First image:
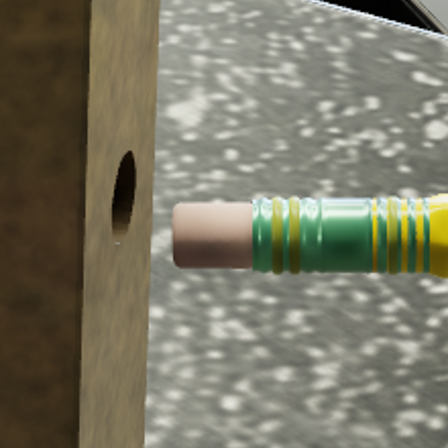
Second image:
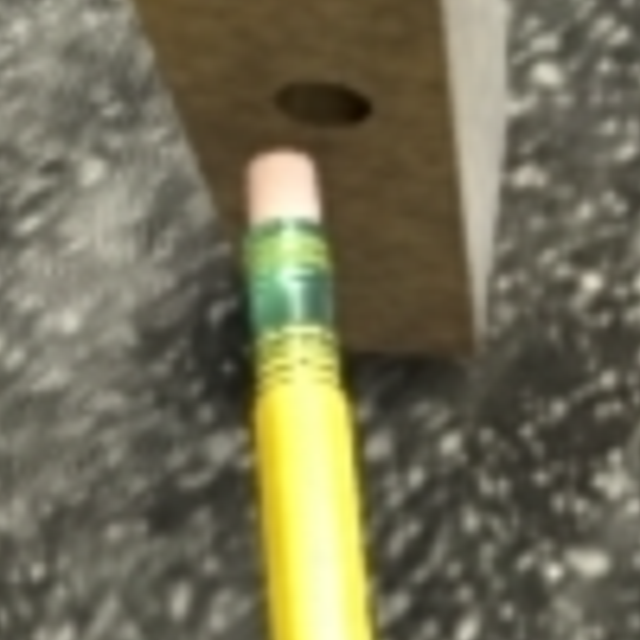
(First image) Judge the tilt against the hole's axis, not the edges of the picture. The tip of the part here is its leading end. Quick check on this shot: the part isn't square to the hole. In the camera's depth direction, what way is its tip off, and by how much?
Toward the camera, 10°

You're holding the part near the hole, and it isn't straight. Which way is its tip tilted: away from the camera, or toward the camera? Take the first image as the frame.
toward

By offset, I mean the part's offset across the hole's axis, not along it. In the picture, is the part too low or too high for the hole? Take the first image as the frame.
It's too low in the picture.

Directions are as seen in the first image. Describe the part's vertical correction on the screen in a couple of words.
Move it up

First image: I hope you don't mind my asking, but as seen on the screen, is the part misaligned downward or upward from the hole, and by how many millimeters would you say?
Downward, 3.0 mm

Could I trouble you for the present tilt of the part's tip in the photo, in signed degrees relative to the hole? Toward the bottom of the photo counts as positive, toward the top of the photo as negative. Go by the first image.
+8°

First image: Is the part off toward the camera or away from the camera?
toward the camera

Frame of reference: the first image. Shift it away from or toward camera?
Away
